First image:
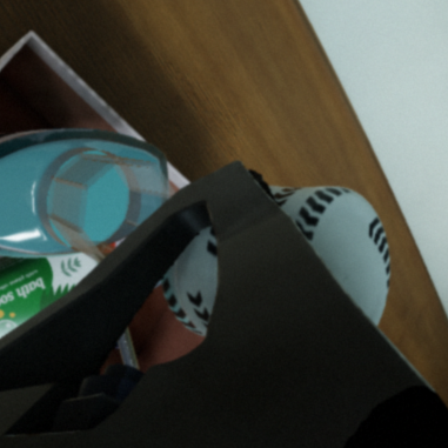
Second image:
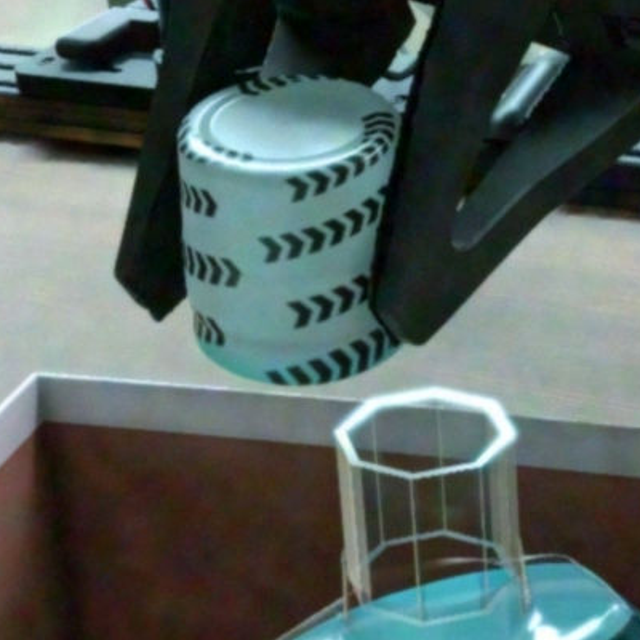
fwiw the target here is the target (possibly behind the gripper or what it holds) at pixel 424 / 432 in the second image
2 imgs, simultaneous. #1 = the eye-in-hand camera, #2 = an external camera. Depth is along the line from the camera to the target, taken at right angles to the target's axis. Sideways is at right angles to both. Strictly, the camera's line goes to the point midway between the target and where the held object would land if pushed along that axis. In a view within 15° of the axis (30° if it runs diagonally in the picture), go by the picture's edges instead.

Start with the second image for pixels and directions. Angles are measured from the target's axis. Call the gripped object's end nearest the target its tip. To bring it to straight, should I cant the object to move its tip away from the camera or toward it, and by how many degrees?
Tip toward the camera, 7°
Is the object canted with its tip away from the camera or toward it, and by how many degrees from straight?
Tip away from the camera, 7°
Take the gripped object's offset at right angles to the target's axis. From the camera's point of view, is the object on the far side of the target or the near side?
The far side
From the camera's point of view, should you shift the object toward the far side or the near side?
The near side
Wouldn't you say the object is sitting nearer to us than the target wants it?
No
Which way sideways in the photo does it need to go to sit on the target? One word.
right
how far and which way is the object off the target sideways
16.2 mm left
